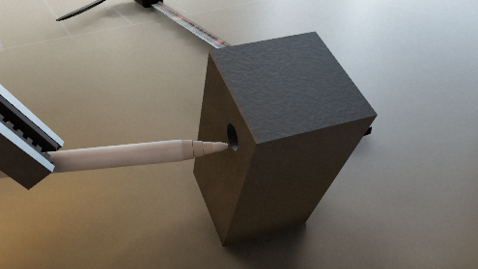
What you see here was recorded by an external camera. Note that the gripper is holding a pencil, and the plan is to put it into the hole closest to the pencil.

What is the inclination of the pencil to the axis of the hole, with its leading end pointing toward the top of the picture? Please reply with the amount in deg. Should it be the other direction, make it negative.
-8

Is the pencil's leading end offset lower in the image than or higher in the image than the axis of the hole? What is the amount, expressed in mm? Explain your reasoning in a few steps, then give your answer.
Leading end at [228, 145], hole at [232, 137]
Gap along the axis ≈ 1.9 mm
Pushed straight in, it lands at [233, 144]
Its miss has a component of 7.9 px toward the bottom of the picture
Scale that way ≈ 2.72 px/mm
Offset = 7.9 / 2.72 = 2.9 mm
Final answer: Lower, 2.9 mm

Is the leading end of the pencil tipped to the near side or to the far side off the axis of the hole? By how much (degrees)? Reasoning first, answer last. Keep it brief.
If it were straight, the pencil would be seen about 71° from end-on
It's seen about 85° from end-on
Its rear end leans 85 - 71 = 14° to the far side, so its leading end points to the near side
Final answer: Near side, 14°

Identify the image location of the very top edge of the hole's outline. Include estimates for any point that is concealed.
[229, 123]

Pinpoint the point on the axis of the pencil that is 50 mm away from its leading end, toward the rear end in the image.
[93, 158]

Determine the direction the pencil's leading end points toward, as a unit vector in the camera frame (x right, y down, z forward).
[1.00, -0.09, 0.00]

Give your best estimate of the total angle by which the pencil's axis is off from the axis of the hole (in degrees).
16°

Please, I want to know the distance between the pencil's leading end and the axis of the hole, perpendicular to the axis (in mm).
2.9 mm
